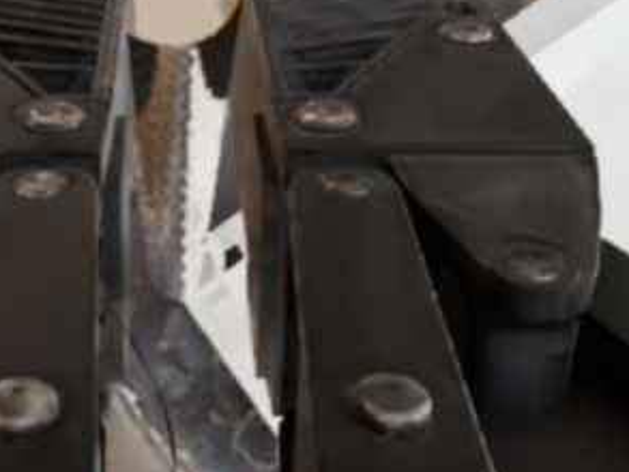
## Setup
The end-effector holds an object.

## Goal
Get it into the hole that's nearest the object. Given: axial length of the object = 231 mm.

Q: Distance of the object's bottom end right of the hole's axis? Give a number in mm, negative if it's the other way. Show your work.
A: Lower end at (175,272), hole at (191,261)
Gap along the axis ≈ 4.8 mm
Pushed straight in, it lands at (175,273)
Its miss has a component of 16.2 px left
Scale that way ≈ 3.25 px/mm
Offset = 16.2 / 3.25 = 5.0 mm
Final answer: -5.0
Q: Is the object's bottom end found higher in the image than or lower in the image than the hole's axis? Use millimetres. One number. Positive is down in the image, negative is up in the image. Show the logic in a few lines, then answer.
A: Lower end at (175,272), hole at (191,261)
Gap along the axis ≈ 4.8 mm
Pushed straight in, it lands at (175,273)
Its miss has a component of 12.8 px down in the image
Scale that way ≈ 3.26 px/mm
Offset = 12.8 / 3.26 = 3.9 mm
Final answer: 3.9
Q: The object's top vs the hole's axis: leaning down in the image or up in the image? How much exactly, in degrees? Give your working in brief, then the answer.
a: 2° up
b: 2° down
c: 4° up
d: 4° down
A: Lower end at (175,272)
50 mm back along its center line: (175,247)
If it were straight, that would be at (174,259)
The difference has a component of 12.1 px up in the image
At about 3.85 px/mm, that's 12.1 / 3.85 = 3.1 mm
Its top leans asin(3.1 / 50) = 4° that way, so its lower end points down in the image
Final answer: c
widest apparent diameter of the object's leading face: 51 px
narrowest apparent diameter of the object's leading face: 51 px
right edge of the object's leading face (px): (201,272)
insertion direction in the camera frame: [0.00, 0.20, 0.98]
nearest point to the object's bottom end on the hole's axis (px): (191,259)
